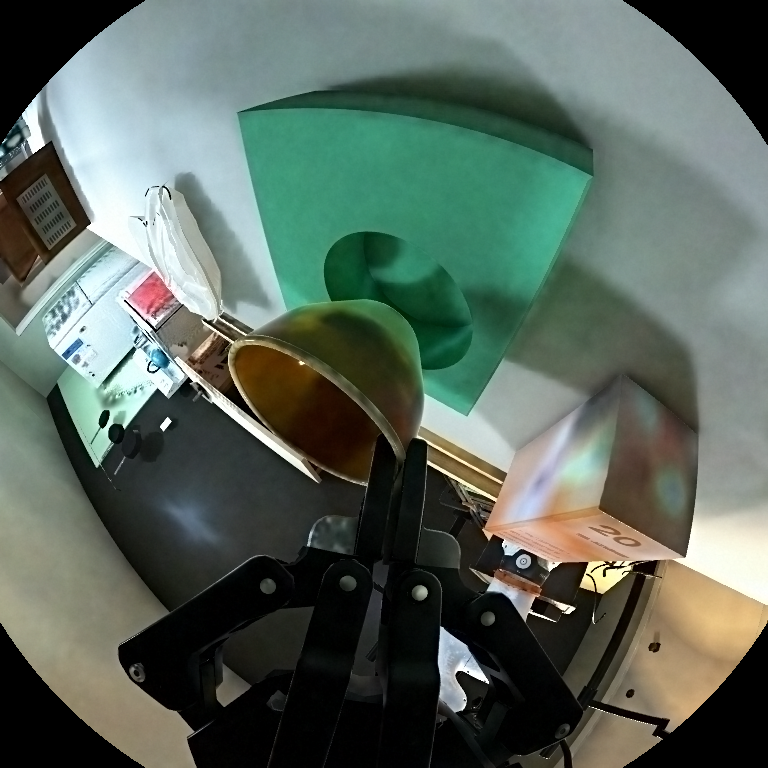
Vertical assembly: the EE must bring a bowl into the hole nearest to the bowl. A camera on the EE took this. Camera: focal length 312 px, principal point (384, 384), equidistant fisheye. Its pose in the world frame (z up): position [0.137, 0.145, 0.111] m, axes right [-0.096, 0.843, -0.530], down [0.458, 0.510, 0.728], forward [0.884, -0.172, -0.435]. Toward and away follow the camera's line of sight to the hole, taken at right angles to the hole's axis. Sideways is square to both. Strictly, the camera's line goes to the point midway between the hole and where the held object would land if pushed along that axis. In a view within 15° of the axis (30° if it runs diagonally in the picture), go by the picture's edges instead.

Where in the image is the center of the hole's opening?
(391, 308)
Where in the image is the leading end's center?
(379, 335)
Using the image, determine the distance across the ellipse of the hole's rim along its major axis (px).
171 px
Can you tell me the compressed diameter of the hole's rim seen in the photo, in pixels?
107 px
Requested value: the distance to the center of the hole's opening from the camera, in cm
12.1 cm
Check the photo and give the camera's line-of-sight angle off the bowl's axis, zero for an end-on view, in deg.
48.7 degrees
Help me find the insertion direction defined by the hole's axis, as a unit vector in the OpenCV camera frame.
[0.53, -0.73, 0.43]
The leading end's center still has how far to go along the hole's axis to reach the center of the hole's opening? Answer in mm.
3 mm
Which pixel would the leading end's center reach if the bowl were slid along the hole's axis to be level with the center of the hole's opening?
(383, 330)
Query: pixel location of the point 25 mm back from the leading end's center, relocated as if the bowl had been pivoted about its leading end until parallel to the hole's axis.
(345, 378)
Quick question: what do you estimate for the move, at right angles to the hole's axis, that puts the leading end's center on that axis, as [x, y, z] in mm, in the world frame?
[-15.6, 1.7, 0.0]
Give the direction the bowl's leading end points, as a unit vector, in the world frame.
[0.15, -0.04, -0.99]
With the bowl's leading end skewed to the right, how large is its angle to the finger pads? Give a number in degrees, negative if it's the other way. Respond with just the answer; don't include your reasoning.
19.8
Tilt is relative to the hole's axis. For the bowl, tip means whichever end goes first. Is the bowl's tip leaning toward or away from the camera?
It's leaning away from the camera.
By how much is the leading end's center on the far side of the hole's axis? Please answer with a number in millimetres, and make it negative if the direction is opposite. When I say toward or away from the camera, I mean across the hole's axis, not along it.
15
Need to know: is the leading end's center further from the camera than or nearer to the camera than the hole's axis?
Further
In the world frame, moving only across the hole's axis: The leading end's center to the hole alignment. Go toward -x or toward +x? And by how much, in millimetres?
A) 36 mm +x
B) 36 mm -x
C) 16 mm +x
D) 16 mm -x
D
